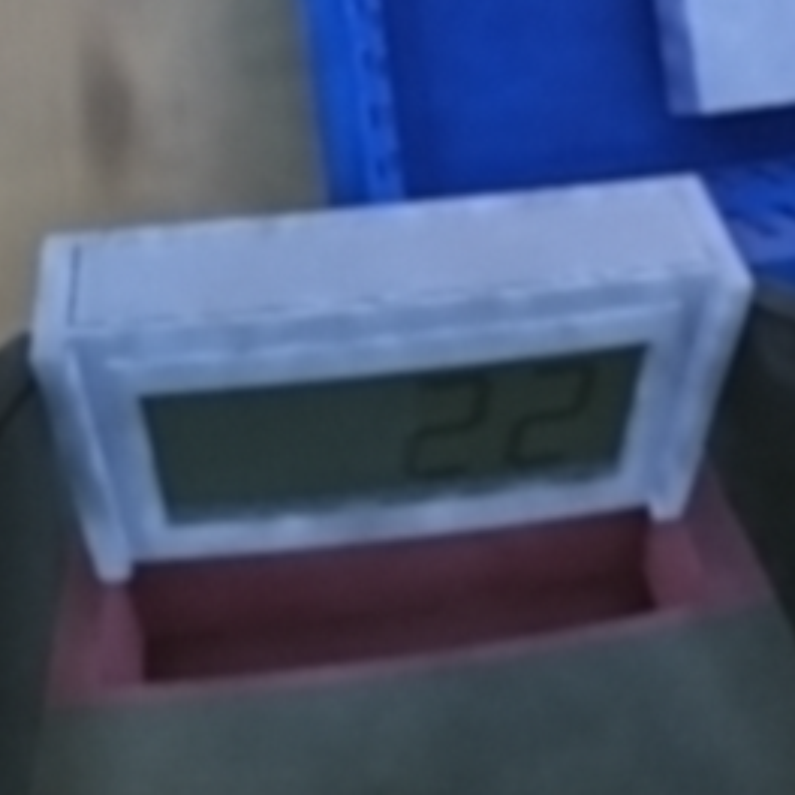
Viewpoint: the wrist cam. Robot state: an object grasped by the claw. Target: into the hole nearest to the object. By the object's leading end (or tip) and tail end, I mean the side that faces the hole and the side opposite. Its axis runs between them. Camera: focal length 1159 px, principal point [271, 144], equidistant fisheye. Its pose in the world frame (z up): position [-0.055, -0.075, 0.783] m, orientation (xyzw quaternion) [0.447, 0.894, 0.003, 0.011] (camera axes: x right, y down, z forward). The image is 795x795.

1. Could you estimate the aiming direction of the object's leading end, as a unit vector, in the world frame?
[0.61, 0.52, -0.59]
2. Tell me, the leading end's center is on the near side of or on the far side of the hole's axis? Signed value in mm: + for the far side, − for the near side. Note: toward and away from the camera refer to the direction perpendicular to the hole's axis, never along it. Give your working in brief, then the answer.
Leading end at [388, 498], hole at [398, 577]
Gap along the axis ≈ 9.8 mm
Pushed straight in, it lands at [393, 556]
Its miss has a component of 22.2 px to the far side
Scale that way ≈ 7.37 px/mm
Offset = 22.2 / 7.37 = 3.0 mm
Answer: +3.0
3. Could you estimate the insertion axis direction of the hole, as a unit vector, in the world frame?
[0.61, 0.60, -0.52]
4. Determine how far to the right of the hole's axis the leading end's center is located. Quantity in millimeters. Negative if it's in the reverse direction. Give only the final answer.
-0.3
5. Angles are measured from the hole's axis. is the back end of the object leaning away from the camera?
no
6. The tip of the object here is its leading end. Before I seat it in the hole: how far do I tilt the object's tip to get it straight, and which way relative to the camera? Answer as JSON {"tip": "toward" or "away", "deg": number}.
{"tip": "toward", "deg": 5}
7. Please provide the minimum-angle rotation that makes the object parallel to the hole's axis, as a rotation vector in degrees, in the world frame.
[5, -3, 3]
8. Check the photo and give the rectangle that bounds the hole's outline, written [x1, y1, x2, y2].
[99, 461, 713, 687]
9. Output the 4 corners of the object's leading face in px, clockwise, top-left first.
[105, 465], [642, 409], [681, 518], [100, 583]
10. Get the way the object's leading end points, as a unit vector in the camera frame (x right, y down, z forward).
[0.06, 0.79, 0.60]
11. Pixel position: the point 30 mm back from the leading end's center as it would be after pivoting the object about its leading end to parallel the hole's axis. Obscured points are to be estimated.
[367, 270]
